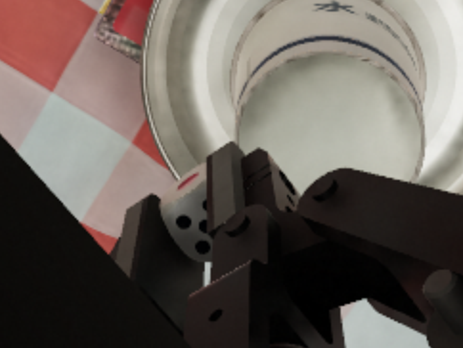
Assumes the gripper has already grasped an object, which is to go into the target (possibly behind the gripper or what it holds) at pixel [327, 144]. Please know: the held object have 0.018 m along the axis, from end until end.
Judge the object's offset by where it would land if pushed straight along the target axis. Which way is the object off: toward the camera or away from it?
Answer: Away from the camera, 9.9 mm.
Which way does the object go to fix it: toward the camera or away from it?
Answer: Toward the camera, 9.9 mm.
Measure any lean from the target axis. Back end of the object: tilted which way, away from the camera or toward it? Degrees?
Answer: Away from the camera, 3°
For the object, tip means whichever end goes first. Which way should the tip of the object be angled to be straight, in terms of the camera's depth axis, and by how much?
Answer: Away from the camera, 3°
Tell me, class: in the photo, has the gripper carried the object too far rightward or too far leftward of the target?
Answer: It has carried it too far leftward.
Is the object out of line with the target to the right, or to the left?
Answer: left
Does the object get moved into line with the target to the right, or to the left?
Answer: right
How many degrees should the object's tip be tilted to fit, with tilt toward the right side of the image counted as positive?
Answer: 3°
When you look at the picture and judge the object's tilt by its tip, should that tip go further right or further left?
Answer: The tip should go further right.
